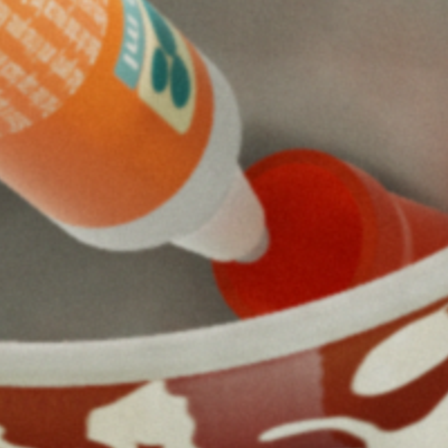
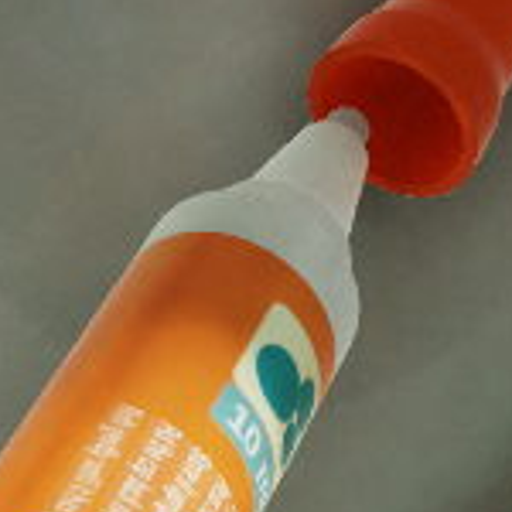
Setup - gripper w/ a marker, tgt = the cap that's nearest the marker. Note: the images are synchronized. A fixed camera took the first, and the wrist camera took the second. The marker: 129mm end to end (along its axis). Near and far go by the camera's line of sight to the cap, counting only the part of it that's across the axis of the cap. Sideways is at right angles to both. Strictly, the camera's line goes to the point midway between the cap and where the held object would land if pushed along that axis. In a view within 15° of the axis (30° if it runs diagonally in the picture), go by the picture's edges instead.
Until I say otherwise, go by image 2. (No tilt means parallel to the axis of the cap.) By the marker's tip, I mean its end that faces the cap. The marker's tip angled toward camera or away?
away
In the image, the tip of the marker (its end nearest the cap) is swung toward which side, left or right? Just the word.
left
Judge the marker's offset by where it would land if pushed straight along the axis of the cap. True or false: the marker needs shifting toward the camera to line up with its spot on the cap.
True
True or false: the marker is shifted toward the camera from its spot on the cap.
False
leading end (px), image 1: [251, 244]
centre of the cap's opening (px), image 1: [292, 241]
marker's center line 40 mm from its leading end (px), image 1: [56, 76]
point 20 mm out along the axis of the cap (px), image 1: [163, 206]
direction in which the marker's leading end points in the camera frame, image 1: [0.42, 0.30, 0.86]
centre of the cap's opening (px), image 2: [391, 121]
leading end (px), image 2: [350, 122]
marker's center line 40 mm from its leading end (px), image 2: [177, 411]
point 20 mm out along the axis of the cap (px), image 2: [277, 276]
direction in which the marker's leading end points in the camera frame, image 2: [0.32, -0.38, 0.87]
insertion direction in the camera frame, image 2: [0.46, -0.49, 0.74]
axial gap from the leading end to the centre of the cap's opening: 0.001 m
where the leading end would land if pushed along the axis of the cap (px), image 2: [357, 113]
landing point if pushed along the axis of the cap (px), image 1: [259, 246]
